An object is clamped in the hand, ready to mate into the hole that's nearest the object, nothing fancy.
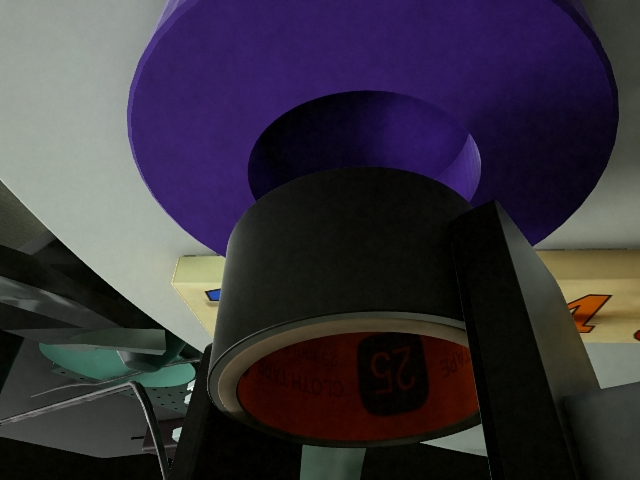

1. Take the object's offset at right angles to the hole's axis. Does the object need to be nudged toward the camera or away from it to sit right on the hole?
Away from it
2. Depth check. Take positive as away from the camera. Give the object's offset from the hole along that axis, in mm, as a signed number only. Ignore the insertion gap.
-0.8
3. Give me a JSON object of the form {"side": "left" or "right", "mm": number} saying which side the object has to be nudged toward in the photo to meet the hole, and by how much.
{"side": "right", "mm": 1.1}
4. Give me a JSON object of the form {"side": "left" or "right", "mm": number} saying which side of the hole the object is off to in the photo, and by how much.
{"side": "left", "mm": 1.1}
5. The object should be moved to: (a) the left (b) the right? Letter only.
b
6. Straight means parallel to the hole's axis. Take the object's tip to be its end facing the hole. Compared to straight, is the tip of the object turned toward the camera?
No
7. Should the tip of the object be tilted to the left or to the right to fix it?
The tip should be tilted to the right.
